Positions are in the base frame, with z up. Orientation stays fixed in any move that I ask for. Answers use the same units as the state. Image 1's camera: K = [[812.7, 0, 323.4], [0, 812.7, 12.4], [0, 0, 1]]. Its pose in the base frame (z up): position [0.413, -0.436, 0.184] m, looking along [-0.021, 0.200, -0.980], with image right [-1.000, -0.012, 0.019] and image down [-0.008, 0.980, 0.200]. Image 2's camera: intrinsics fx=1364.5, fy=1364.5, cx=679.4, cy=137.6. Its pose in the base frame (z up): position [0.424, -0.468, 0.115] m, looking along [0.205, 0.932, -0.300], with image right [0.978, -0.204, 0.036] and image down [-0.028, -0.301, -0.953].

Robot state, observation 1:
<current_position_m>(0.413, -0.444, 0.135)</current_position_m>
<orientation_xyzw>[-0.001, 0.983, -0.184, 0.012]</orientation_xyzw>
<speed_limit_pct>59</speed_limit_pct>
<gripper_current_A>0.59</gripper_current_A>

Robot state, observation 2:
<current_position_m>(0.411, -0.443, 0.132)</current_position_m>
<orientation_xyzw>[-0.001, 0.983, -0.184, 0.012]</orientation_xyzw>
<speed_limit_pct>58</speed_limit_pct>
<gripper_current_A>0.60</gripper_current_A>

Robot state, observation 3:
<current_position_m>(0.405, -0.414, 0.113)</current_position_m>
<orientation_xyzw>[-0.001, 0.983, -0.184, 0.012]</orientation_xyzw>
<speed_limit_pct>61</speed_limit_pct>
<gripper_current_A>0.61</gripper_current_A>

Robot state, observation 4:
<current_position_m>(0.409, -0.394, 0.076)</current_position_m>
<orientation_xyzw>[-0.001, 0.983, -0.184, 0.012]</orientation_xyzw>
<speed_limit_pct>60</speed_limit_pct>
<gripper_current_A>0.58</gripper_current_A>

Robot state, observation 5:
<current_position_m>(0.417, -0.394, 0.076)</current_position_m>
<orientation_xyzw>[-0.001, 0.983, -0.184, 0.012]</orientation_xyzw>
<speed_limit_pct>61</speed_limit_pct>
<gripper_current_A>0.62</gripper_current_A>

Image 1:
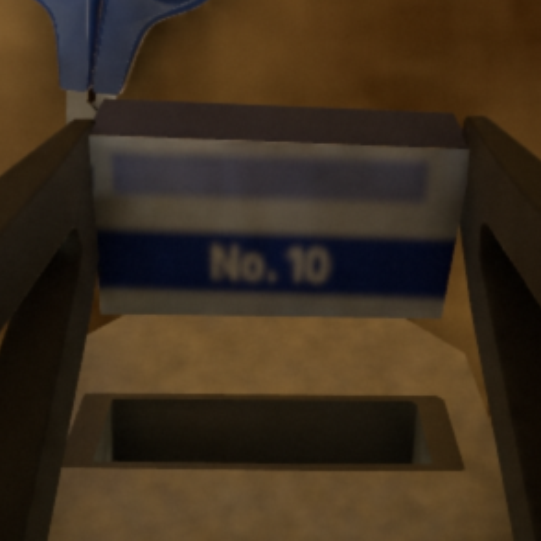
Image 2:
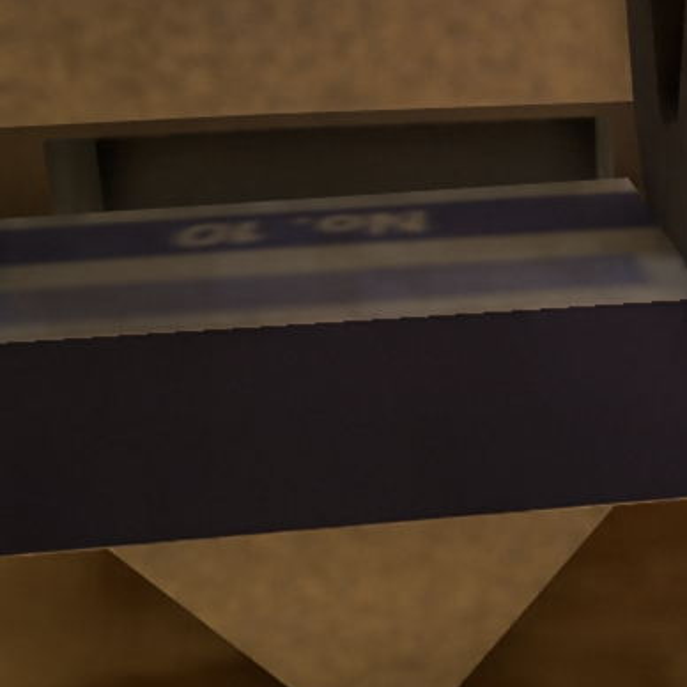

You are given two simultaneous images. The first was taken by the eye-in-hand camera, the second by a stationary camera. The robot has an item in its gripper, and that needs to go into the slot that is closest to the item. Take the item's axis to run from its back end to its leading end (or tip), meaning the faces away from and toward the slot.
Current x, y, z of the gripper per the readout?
(0.417, -0.394, 0.076)
